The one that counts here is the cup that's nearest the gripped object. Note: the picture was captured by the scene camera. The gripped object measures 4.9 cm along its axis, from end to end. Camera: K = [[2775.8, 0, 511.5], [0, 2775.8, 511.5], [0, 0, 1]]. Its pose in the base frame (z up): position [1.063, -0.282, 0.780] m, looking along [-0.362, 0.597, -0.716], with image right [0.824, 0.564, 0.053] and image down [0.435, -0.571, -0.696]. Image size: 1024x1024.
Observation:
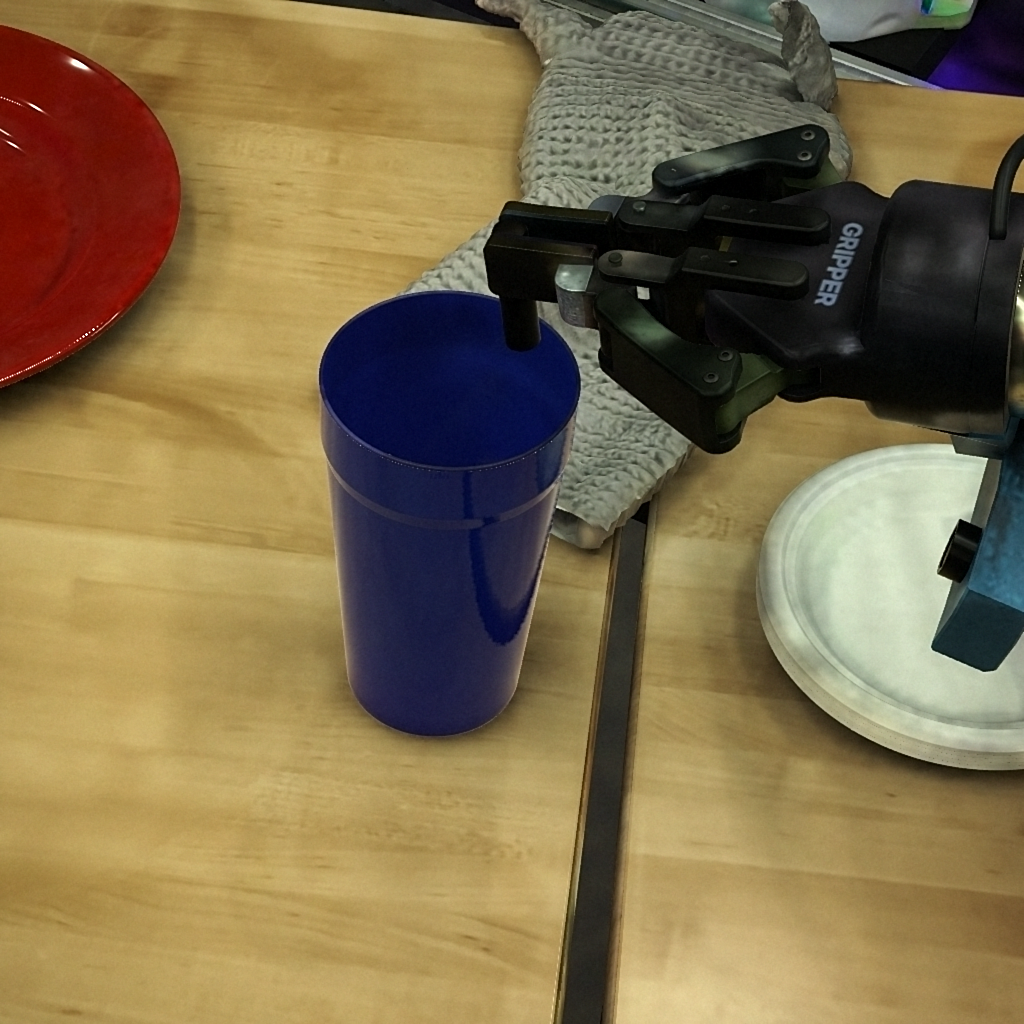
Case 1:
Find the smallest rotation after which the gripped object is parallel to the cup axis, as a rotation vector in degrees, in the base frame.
[-6, 6, 0]
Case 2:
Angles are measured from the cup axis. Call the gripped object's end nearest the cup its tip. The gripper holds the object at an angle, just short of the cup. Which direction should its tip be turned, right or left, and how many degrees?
Left, 8 degrees
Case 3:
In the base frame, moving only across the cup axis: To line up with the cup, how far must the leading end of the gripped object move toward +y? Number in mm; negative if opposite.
-18.5
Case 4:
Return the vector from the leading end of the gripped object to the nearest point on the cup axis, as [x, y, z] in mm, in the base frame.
[-15.7, -18.5, 0.0]
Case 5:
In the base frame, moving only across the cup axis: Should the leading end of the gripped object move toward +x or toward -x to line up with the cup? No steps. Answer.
-x
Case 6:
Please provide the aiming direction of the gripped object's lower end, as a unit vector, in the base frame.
[0.11, 0.10, -0.99]
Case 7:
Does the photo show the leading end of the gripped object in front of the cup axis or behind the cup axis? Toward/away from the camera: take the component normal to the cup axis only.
Behind
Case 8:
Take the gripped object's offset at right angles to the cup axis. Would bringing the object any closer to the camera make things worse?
No
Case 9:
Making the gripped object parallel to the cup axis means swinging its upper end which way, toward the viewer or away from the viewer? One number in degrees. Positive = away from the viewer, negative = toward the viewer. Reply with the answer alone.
1
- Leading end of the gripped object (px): (522, 339)
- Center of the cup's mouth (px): (450, 376)
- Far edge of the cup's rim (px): (456, 292)
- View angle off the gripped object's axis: 47 degrees
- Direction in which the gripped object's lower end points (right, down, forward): [0.09, 0.68, 0.73]
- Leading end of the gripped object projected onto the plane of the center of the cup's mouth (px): (520, 366)
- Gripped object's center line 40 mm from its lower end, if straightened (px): (529, 246)
